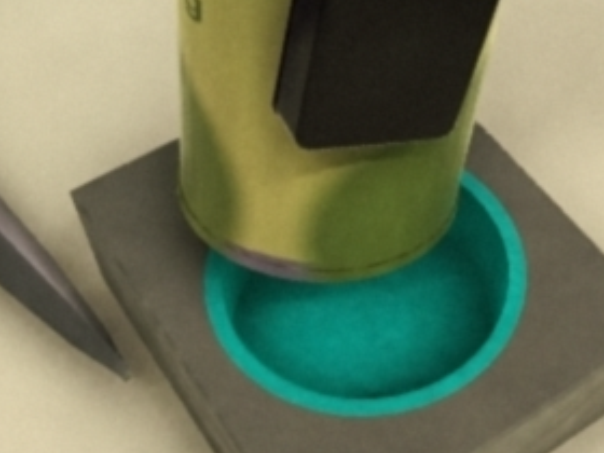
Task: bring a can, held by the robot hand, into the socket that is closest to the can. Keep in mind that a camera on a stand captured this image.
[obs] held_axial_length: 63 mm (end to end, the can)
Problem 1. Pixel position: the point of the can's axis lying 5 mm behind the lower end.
(322, 156)
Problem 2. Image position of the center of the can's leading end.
(319, 182)
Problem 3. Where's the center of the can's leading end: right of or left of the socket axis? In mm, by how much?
Left, 7.1 mm
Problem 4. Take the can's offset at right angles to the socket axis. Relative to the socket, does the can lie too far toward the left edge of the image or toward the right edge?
It lies too far toward the left edge.
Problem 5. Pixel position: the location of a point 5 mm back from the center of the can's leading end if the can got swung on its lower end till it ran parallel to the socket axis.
(319, 161)
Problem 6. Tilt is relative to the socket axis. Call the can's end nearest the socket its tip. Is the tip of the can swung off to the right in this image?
No.
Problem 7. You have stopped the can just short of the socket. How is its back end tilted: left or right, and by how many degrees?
Right, 5°
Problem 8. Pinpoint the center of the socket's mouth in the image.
(364, 267)
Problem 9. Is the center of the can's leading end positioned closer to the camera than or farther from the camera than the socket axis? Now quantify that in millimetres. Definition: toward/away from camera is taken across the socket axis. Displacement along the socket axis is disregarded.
Farther, 12.0 mm
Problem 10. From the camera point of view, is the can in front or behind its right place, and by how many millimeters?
Behind, 12.0 mm
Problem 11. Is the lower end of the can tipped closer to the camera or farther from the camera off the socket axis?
Closer
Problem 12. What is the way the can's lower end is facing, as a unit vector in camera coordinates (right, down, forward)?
[-0.08, 0.68, 0.73]
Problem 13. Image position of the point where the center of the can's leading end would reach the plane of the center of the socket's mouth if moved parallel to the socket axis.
(319, 202)
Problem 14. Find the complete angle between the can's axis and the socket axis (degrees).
13 degrees
